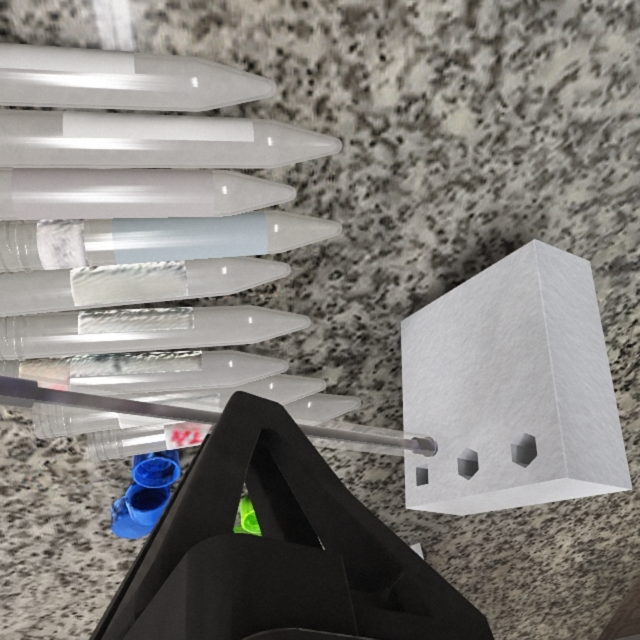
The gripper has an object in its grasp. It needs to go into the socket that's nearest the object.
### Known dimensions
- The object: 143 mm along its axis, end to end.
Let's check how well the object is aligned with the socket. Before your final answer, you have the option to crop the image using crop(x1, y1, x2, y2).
crop(340, 360, 500, 520)
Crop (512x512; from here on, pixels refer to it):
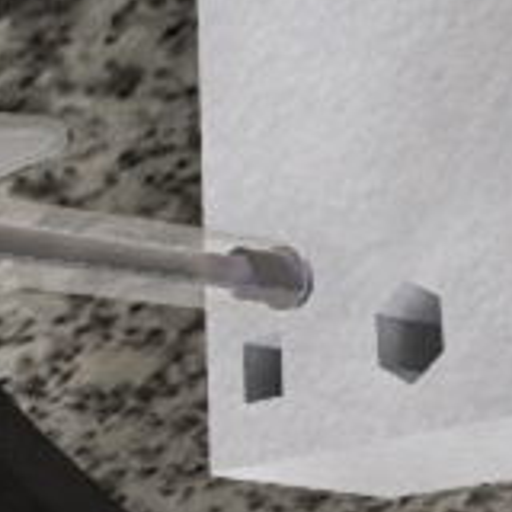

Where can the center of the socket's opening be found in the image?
[408, 331]

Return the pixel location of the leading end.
[293, 280]

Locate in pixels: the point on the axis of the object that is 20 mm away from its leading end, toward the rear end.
[154, 261]

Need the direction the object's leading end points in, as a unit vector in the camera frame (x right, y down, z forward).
[0.79, 0.21, 0.57]

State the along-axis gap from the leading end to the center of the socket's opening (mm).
13.8 mm

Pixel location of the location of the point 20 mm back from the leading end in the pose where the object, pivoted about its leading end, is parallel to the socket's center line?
[134, 251]

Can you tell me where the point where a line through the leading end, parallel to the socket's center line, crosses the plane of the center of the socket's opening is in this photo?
[395, 298]

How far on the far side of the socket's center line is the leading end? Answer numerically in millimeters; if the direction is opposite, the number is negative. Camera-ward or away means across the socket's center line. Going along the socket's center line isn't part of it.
2.8

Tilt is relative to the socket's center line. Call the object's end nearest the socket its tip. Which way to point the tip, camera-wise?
Toward the camera.

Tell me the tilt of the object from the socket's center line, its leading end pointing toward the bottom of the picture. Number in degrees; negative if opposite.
-2

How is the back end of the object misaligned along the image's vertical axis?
Tilted down

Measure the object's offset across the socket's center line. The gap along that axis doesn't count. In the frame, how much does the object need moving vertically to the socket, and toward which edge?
3.2 mm, toward the bottom edge

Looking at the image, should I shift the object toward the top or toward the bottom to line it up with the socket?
Shift it toward the bottom of the image.
